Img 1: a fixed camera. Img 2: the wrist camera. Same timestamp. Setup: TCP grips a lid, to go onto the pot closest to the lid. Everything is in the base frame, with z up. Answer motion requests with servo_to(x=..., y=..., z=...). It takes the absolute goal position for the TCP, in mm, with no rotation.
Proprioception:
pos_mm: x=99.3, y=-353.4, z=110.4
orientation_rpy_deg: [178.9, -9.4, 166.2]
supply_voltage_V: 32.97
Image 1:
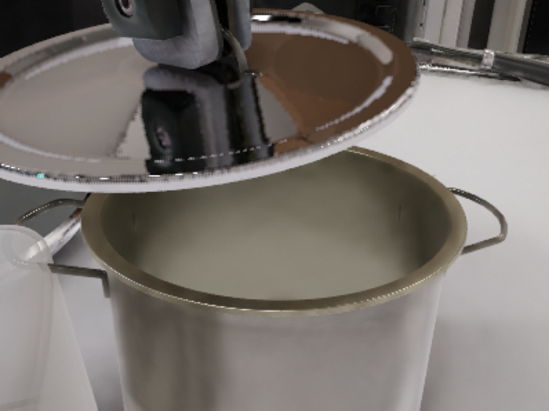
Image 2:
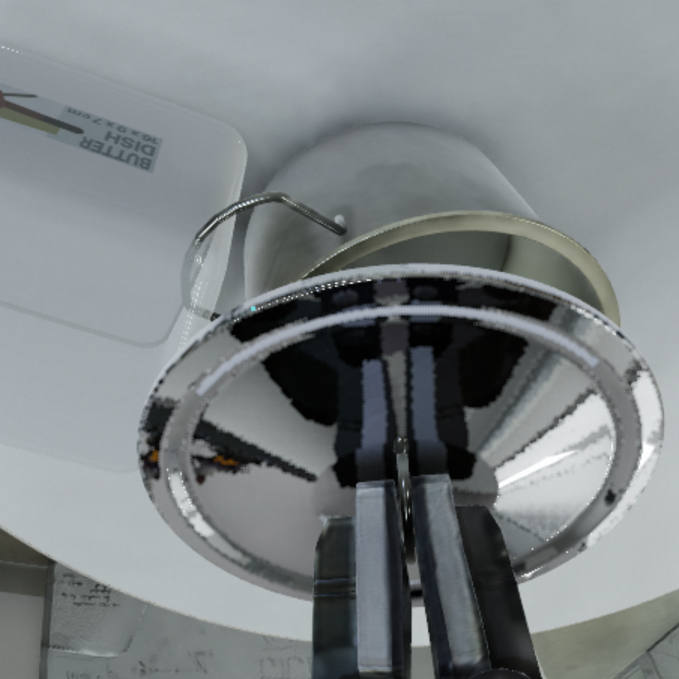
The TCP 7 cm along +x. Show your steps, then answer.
Now at x=99.3, y=-353.4, z=110.4
Move by x=70.0, y=0.0, z=0.0
x: 99.3 + 70.0 = 169.3
y: -353.4 + 0.0 = -353.4
z: 110.4 + 0.0 = 110.4
Answer: servo_to(x=169.3, y=-353.4, z=110.4)
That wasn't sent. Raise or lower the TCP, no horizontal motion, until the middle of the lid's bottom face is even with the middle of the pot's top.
servo_to(x=99.3, y=-353.4, z=77.9)
